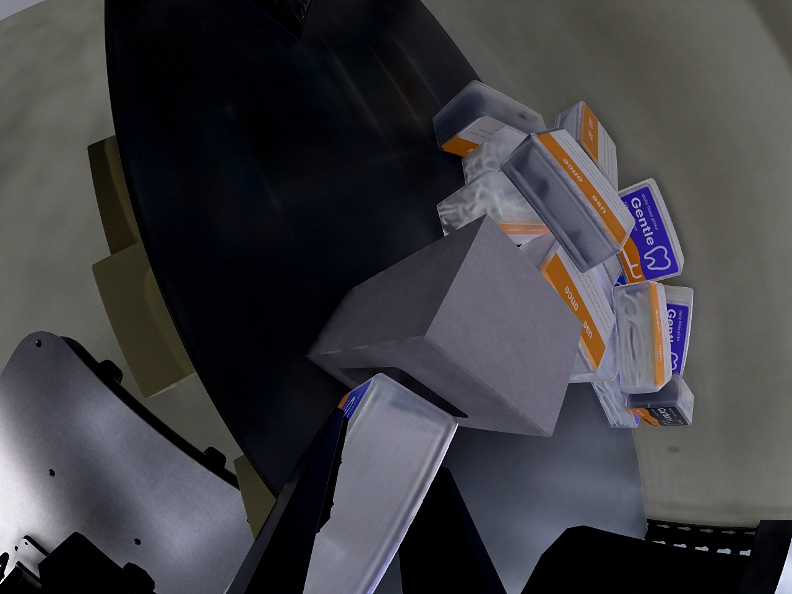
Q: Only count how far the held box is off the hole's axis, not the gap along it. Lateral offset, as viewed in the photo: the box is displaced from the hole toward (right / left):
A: Right

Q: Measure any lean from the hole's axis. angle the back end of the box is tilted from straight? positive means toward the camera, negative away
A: +4°

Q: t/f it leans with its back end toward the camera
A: true
